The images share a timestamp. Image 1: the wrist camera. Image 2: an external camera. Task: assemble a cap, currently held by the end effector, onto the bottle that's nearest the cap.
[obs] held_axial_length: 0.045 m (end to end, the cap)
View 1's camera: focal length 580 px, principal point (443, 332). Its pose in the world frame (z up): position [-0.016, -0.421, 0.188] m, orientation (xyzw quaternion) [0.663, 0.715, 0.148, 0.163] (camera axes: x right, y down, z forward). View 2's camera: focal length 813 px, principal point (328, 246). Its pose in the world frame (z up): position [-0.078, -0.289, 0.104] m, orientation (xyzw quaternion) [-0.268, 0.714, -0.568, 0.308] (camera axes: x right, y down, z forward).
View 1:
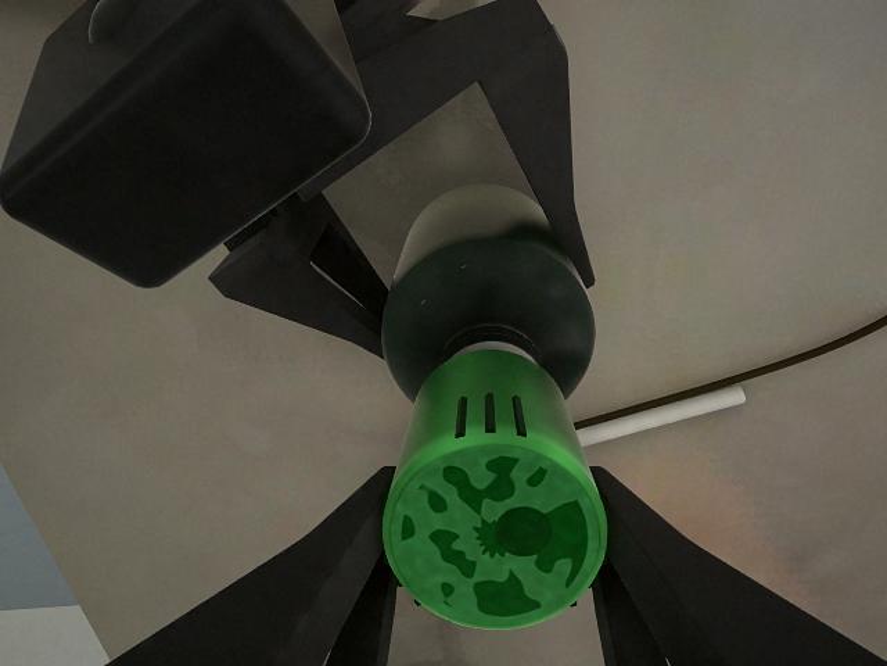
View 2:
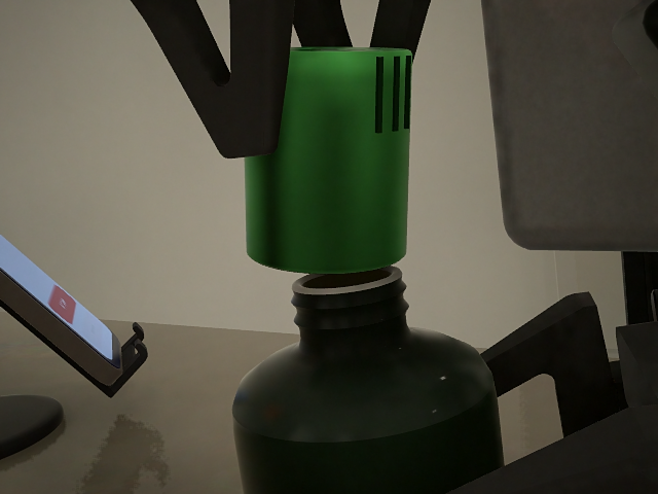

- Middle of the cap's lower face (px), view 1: (489, 422)
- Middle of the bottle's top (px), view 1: (490, 390)
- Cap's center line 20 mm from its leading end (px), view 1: (490, 464)
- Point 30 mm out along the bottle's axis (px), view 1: (496, 470)
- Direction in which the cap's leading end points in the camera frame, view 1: [0.06, -0.27, 0.96]
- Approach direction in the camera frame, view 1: [0.04, -0.43, 0.90]
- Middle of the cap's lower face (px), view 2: (326, 251)
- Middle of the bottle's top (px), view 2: (346, 275)
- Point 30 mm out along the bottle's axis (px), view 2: (328, 142)
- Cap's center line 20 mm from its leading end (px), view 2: (326, 164)
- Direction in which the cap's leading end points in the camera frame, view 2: [0.00, 0.96, 0.26]
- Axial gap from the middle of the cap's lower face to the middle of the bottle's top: 0.0054 m
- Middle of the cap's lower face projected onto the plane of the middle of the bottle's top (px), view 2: (329, 274)
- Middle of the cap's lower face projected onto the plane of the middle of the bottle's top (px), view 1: (488, 410)
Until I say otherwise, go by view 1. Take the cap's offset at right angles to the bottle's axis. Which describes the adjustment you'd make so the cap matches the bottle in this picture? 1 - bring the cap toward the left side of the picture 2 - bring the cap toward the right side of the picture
2
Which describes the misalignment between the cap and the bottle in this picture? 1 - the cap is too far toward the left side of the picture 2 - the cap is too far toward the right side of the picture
1
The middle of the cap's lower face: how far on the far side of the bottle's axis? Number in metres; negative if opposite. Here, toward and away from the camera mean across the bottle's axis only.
0.0055
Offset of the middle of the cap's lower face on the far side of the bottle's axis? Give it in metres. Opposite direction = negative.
0.0055
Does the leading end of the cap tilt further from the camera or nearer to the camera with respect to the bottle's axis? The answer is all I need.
Further
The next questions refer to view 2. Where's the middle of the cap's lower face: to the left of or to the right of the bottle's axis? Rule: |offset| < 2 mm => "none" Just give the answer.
Left
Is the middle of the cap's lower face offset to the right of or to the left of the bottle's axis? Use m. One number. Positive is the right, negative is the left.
-0.0037
